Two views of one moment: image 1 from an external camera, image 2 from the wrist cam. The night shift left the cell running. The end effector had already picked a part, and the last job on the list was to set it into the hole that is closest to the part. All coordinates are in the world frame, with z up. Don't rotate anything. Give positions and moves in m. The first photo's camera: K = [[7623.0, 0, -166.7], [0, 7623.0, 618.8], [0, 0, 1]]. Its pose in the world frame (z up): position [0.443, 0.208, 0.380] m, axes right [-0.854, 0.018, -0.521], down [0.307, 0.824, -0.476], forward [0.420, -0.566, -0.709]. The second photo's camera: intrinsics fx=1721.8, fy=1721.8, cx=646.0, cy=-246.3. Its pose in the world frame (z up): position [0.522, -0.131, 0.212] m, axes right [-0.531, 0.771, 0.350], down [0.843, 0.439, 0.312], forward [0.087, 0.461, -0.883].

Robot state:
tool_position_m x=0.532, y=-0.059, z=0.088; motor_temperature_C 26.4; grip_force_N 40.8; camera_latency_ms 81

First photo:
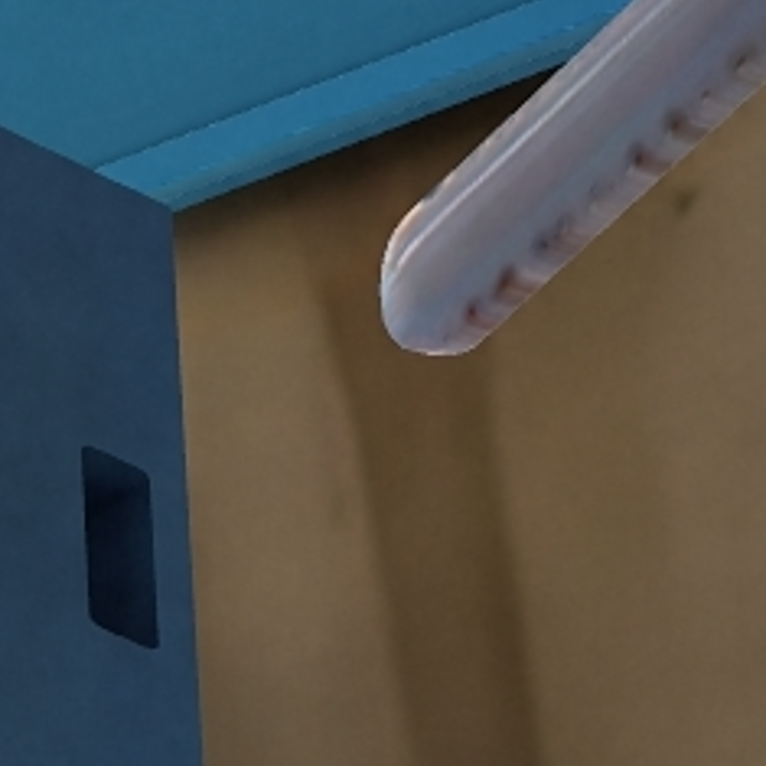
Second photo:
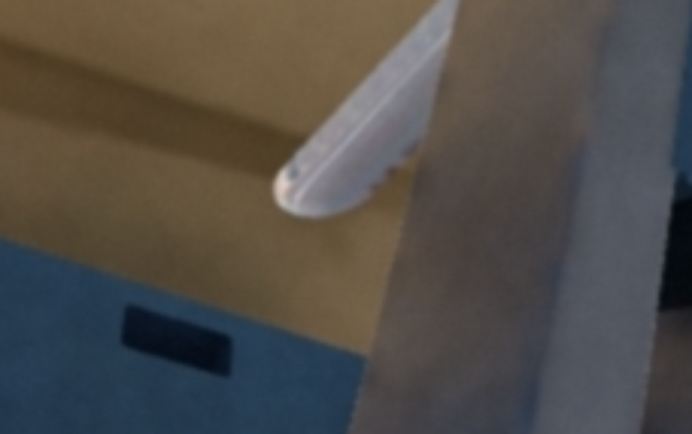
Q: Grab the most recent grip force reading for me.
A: 40.8 N
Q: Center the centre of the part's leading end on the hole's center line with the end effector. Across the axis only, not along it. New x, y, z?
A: x=0.532, y=-0.058, z=0.087
